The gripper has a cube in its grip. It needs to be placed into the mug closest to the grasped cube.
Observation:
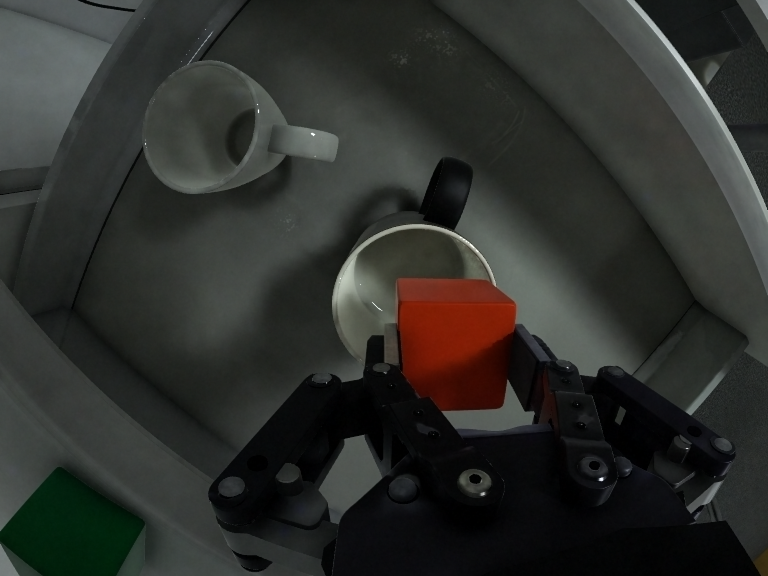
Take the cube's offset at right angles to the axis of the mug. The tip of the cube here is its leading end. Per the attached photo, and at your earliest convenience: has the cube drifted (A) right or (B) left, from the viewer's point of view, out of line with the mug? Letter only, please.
A
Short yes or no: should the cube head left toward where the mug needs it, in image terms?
Yes
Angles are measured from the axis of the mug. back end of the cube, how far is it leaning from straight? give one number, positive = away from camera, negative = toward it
-3.7°
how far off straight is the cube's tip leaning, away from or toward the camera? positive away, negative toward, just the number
+3.7°
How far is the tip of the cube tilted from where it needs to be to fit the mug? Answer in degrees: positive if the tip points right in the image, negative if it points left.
-1.5°
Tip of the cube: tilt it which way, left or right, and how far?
1.5° to the right
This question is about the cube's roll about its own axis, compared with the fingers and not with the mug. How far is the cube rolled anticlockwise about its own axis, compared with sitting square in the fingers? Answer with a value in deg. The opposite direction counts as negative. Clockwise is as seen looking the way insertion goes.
-0.4
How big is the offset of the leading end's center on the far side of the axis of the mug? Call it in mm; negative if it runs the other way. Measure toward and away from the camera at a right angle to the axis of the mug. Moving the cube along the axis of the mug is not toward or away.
11.0
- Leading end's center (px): [440, 324]
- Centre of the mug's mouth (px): [415, 308]
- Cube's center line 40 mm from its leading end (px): [452, 352]
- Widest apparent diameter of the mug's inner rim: 158 px
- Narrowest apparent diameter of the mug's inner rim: 148 px
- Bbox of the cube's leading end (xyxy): [393, 277, 487, 366]
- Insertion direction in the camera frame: [0.01, -0.28, 0.96]
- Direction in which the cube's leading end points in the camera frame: [0.00, -0.22, 0.98]
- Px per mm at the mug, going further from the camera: 1.8
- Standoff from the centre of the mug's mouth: 3.2 mm
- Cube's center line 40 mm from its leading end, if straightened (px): [451, 357]
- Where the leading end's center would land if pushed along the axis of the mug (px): [439, 321]
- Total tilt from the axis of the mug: 4.0°
